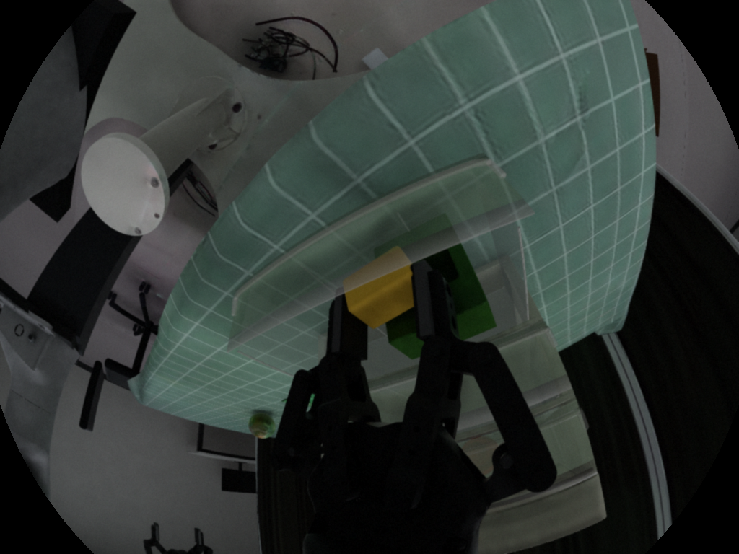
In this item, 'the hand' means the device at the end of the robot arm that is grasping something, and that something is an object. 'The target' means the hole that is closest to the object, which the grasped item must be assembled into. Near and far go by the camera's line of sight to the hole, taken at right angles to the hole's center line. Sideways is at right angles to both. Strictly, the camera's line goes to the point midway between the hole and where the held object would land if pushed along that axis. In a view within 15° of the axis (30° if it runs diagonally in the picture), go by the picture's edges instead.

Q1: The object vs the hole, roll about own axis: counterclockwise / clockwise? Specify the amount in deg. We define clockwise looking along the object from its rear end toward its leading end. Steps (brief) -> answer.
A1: Across its leading end, its midline runs from [369, 315] to [423, 282]
Matched to the hole, that would run from [368, 311] to [425, 286]
So it's rolled about 8° counterclockwise
Final answer: 8 degrees counterclockwise
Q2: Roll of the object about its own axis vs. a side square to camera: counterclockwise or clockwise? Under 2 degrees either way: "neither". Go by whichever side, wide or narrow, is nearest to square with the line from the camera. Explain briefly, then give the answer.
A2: Across its leading end, its midline runs from [369, 315] to [423, 282]
Square to the camera, that would run from [372, 322] to [418, 276]
So it's rolled about 19° clockwise
Final answer: Clockwise
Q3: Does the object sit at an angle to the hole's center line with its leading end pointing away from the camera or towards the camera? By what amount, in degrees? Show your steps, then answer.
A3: Leading end at [395, 299]
20 mm back along its center line: [377, 280]
If it were straight, that would be at [377, 280]
The difference has a component of 0.5 px away from the camera
At about 1.41 px/mm, that's 0.5 / 1.41 = 0.4 mm
Its rear end leans asin(0.4 / 20) = 1° that way, so its leading end points towards the camera
Final answer: 1 degree towards
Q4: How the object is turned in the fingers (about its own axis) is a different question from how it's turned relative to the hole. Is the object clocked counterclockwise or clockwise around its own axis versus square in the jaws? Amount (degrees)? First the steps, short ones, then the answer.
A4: Across its leading end, its midline runs from [369, 315] to [423, 282]
Square in the fingers, that would run from [368, 306] to [426, 291]
So it's rolled about 19° counterclockwise
Final answer: 19 degrees counterclockwise
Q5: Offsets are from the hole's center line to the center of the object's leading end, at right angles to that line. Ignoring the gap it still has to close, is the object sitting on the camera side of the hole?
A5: Yes
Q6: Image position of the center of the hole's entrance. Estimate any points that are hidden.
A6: [424, 275]
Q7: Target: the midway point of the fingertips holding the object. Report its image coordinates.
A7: [386, 291]
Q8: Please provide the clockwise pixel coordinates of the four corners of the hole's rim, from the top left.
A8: [392, 273], [447, 247], [459, 277], [399, 304]
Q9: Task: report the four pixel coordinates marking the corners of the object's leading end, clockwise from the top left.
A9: [365, 300], [416, 269], [431, 297], [373, 330]
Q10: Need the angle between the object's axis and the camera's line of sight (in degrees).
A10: 41
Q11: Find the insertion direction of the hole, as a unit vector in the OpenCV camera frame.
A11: [0.52, 0.52, 0.67]
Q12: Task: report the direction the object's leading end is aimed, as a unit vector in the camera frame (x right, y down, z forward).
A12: [0.54, 0.53, 0.66]
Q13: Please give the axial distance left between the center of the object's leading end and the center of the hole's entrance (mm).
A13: 4.4
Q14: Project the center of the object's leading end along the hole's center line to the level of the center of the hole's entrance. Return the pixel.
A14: [399, 303]
